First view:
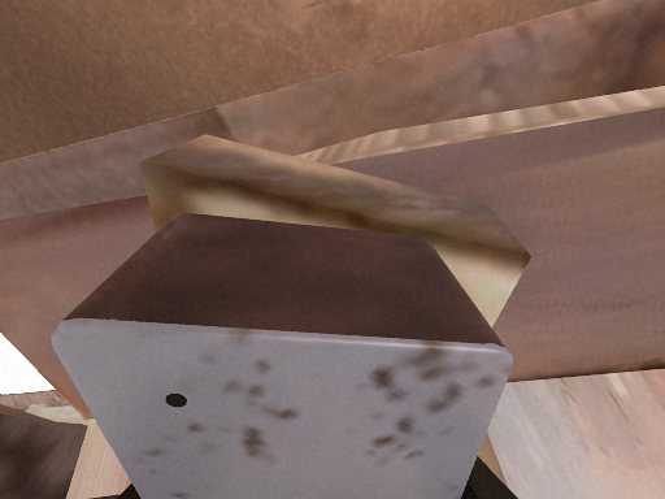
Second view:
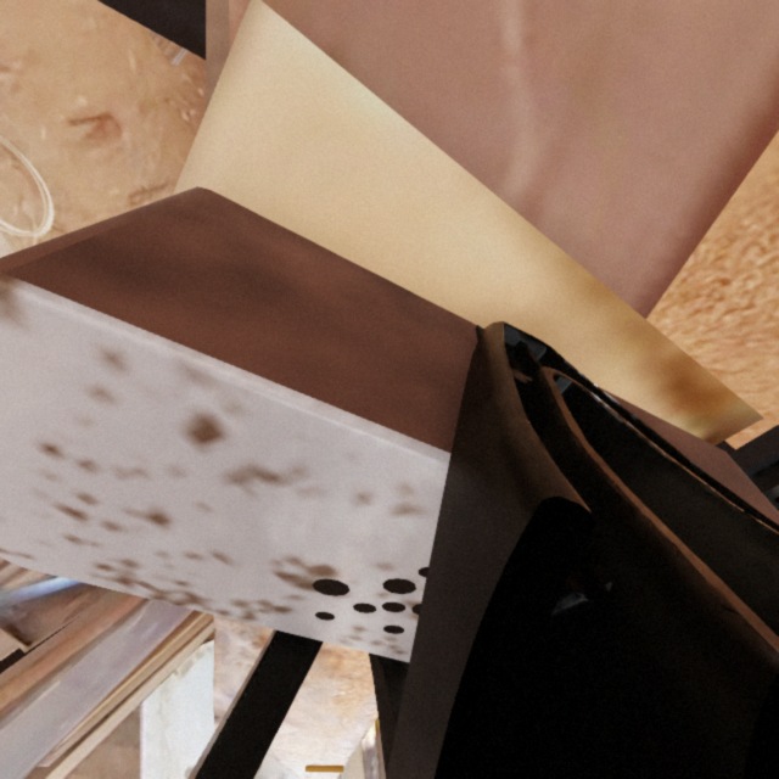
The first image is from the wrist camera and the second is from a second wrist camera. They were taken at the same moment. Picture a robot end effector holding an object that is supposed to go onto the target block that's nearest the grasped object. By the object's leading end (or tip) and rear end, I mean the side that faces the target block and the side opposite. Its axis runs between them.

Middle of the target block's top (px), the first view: (315, 380)
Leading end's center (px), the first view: (312, 398)
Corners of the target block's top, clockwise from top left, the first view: (139, 167), (547, 227), (403, 487), (199, 457)
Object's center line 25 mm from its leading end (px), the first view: (311, 487)
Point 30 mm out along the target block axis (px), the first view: (302, 476)
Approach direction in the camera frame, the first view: [0.08, -0.52, 0.85]
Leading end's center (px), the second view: (425, 436)
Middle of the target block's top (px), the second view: (410, 405)
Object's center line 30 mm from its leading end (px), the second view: (427, 562)
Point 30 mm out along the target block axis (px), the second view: (407, 493)
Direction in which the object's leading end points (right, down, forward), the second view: [0.07, -0.62, 0.78]
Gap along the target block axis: 10.0 mm
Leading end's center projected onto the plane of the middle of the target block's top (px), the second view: (424, 412)
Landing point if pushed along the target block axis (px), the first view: (315, 372)
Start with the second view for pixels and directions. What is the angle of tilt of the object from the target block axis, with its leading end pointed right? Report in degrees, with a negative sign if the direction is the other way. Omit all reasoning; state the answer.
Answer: 1
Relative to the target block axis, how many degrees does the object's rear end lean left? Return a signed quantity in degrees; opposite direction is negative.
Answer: 1
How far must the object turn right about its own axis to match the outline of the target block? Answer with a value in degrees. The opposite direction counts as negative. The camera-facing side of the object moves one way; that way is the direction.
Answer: 7
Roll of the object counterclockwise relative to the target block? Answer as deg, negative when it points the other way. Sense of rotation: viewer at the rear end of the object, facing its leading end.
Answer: 7
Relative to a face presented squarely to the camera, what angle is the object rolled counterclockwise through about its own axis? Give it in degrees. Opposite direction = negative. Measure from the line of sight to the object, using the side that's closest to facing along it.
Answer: -31
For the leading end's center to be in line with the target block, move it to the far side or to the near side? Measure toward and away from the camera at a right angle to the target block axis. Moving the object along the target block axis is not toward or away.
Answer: Near side
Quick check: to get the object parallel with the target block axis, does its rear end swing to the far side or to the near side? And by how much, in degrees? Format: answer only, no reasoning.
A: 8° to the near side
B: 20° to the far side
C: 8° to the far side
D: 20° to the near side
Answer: A
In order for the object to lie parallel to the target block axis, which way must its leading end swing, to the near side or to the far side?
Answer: Far side
